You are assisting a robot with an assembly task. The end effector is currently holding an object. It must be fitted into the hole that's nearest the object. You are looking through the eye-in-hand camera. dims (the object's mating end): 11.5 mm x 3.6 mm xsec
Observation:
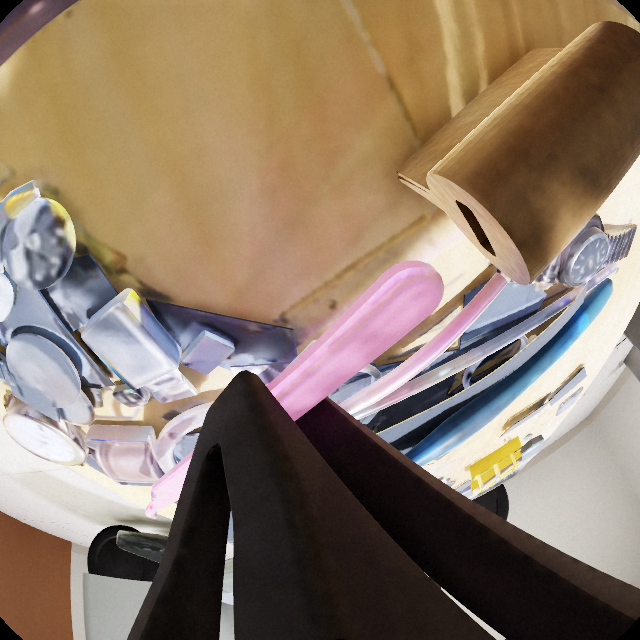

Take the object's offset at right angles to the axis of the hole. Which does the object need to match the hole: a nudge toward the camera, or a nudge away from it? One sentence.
It needs a nudge away from the camera.
